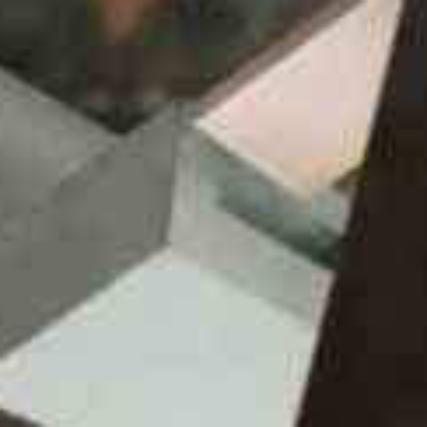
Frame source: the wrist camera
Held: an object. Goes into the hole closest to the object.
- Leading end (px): (250, 152)
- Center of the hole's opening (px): (283, 222)
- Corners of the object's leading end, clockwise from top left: (193, 103), (305, 177), (304, 200), (191, 126)
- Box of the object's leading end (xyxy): [191, 103, 305, 200]
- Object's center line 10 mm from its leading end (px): (331, 96)
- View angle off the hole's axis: 56 degrees
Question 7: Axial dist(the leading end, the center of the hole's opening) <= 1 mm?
No
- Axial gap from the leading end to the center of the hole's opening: 3.6 mm
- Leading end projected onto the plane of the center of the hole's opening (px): (221, 172)
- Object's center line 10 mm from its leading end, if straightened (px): (330, 97)
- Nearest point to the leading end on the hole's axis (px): (311, 203)
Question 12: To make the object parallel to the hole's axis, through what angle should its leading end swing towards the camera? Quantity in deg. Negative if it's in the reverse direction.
-1
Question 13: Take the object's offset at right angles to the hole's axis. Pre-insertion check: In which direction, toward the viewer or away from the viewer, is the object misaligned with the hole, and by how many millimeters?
Toward the viewer, 4.6 mm
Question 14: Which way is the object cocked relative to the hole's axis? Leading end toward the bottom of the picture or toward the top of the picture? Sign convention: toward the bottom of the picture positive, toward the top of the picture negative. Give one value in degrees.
0
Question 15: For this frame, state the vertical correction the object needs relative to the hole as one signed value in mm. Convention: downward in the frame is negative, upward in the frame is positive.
-7.1 mm
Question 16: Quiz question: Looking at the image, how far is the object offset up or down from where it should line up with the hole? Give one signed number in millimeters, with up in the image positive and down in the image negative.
+7.1 mm
